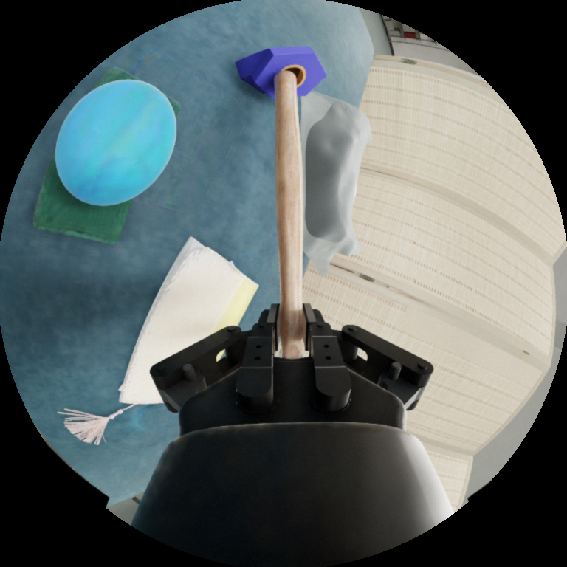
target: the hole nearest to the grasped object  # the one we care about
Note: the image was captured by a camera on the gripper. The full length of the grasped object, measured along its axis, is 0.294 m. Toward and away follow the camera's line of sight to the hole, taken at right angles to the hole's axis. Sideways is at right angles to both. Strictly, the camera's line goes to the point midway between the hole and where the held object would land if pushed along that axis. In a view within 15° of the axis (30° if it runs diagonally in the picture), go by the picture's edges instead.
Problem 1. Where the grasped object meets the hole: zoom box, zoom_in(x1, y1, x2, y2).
zoom_in(240, 40, 350, 150)
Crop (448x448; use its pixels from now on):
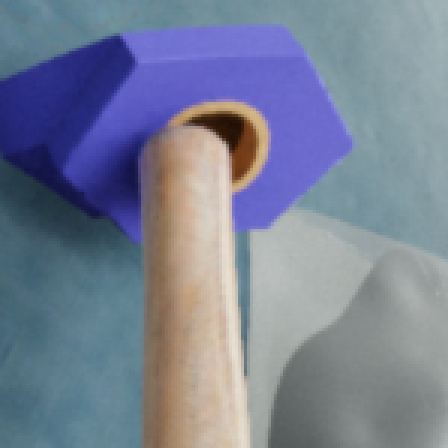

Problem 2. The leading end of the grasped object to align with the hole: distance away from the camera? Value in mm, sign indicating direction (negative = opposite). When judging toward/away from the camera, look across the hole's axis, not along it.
+3.0

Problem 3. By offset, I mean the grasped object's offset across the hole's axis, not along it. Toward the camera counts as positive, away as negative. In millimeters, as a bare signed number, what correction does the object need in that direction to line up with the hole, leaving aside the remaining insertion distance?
-3.0

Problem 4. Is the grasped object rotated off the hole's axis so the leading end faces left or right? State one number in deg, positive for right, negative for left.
+13.5

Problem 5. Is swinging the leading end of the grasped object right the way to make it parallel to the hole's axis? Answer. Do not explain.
No
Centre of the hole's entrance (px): (212, 152)
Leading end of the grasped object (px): (184, 160)
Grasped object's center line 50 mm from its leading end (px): (189, 291)
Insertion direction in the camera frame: [-0.26, -0.96, -0.12]
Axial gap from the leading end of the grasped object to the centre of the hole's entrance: 2.3 mm
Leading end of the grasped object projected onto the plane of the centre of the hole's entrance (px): (181, 155)
